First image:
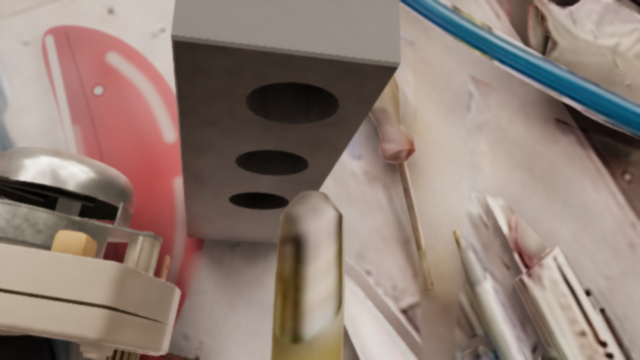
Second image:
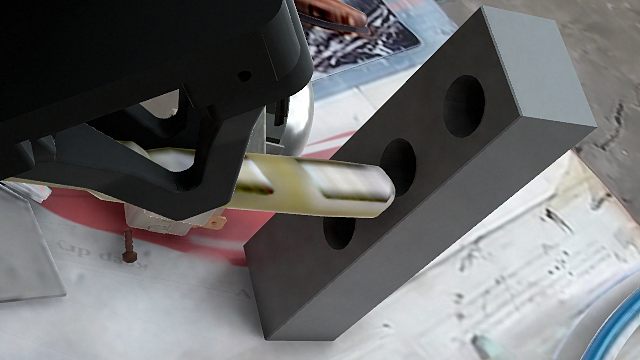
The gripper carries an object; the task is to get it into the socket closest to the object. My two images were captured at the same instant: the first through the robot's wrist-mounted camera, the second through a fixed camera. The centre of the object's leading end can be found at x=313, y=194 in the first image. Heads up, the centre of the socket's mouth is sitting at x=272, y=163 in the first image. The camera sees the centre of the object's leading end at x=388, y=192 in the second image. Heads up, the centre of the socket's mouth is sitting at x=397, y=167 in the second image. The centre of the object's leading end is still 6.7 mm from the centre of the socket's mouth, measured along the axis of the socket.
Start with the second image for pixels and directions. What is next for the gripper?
Move the object 6.9 mm toward the top of the picture and 6.1 mm away from the viewer. Then slide it straight in.
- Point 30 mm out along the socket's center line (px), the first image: x=265, y=301
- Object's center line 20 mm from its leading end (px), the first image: x=309, y=287
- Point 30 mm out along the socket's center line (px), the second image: x=305, y=157
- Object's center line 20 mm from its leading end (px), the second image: x=325, y=187
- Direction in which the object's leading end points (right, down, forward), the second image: [0.84, 0.07, 0.54]
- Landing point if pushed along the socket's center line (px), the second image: x=408, y=194
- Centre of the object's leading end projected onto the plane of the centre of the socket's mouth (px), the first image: x=314, y=165
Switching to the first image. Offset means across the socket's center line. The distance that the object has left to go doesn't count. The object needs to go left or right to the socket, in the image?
Left
